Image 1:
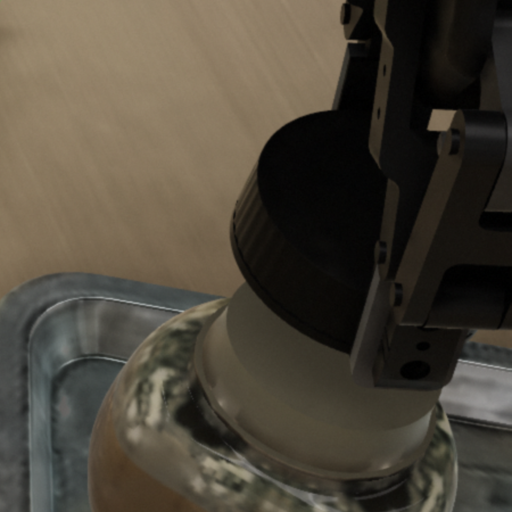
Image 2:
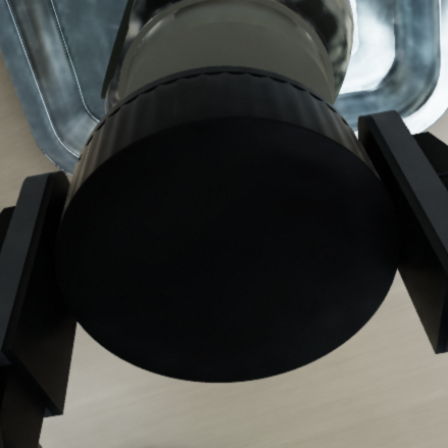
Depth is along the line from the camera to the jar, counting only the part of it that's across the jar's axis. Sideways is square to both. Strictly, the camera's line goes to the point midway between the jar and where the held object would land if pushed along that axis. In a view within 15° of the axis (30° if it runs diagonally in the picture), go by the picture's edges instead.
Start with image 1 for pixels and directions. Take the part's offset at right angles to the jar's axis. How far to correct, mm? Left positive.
-4.5 mm
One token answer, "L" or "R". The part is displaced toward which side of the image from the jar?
L
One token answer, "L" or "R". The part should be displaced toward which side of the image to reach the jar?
R
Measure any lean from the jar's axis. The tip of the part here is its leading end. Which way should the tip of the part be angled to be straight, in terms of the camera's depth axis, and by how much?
Toward the camera, 3°
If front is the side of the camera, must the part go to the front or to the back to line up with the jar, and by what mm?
To the front, 1.0 mm.
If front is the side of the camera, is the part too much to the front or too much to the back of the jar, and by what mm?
Too much to the back, 1.0 mm.
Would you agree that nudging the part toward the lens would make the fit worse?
No
